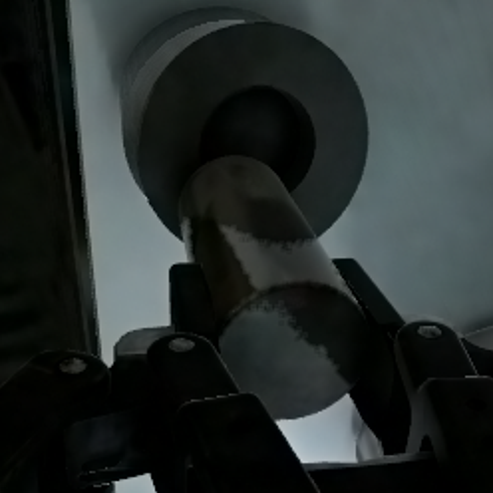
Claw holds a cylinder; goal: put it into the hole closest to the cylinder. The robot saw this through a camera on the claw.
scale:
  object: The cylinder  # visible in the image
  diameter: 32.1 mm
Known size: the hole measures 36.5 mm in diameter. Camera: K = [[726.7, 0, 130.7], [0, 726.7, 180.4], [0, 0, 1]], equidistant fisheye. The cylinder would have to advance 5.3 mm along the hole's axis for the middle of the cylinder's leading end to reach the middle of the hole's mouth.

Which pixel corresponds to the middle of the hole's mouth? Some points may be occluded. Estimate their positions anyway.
(258, 146)
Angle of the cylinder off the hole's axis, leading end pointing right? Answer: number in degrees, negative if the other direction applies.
7
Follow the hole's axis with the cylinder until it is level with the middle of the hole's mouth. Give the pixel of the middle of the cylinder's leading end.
(227, 202)
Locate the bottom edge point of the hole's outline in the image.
(256, 205)
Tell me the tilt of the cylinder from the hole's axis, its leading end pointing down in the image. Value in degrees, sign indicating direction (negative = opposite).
-5
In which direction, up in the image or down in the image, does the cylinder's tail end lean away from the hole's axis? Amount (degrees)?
5° down
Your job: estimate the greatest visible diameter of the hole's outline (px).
122
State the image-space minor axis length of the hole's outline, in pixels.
113
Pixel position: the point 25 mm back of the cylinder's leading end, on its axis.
(246, 241)
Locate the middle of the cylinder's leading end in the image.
(232, 207)
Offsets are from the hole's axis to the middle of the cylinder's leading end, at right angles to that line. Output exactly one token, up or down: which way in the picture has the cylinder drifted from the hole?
down
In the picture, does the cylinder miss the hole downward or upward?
It misses downward in the picture.
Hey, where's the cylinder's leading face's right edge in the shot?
(285, 207)
